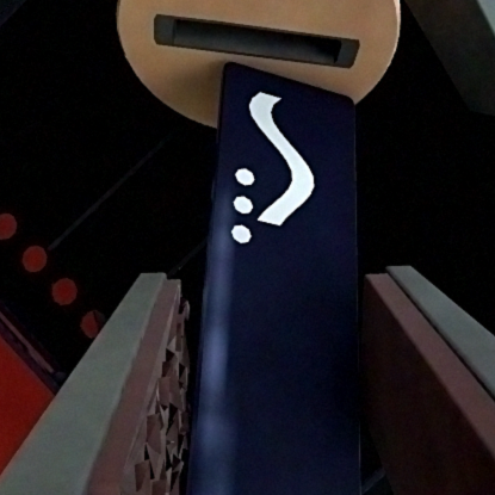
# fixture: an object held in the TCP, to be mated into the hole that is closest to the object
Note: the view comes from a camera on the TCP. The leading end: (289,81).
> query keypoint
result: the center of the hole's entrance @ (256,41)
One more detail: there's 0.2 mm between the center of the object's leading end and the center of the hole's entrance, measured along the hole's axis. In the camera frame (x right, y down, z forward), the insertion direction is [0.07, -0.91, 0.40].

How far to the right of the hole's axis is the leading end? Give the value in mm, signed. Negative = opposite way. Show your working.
Leading end at (289,81), hole at (256,41)
Gap along the axis ≈ 0.2 mm
Pushed straight in, it lands at (289,80)
Its miss has a component of 35.5 px to the right
Scale that way ≈ 6.27 px/mm
Offset = 35.5 / 6.27 = 5.7 mm
=> 5.7

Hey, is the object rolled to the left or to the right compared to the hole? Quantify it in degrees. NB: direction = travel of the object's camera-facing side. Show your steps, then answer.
Across its leading end, its midline runs from (223,61) to (352,100)
Matched to the hole, that would run from (220,73) to (358,89)
So it's rolled about 13° to the right
=> 13° right

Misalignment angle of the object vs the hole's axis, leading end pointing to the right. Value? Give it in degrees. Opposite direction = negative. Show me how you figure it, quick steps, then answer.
Leading end at (289,81)
50 mm back along its center line: (281,361)
If it were straight, that would be at (278,362)
The difference has a component of 3.4 px to the right
At about 7.35 px/mm, that's 3.4 / 7.35 = 0.5 mm
Its rear end leans asin(0.5 / 50) = 1° that way, so its leading end points to the left
=> -1

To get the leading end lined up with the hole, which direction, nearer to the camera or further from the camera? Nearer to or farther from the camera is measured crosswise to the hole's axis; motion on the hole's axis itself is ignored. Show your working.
Leading end at (289,81), hole at (256,41)
Gap along the axis ≈ 0.2 mm
Pushed straight in, it lands at (289,80)
Its miss has a component of 37.7 px further from the camera
Scale that way ≈ 4.79 px/mm
Offset = 37.7 / 4.79 = 7.9 mm
=> nearer

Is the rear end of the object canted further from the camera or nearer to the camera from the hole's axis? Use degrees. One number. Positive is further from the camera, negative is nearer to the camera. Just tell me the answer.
-1

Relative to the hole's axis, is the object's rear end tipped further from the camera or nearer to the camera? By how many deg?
1° nearer

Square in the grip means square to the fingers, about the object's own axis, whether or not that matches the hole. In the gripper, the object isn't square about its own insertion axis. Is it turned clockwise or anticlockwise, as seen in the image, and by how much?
clockwise, 20°

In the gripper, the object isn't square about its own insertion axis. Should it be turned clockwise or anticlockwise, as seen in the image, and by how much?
anticlockwise, 20°

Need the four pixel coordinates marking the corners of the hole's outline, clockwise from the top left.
(172,18), (343,39), (335,64), (171,43)

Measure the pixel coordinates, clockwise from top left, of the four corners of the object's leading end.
(225,57), (355,96), (350,103), (221,66)

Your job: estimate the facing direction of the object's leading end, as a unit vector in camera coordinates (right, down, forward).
[0.06, -0.91, 0.41]

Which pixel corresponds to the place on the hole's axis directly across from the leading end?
(256,42)
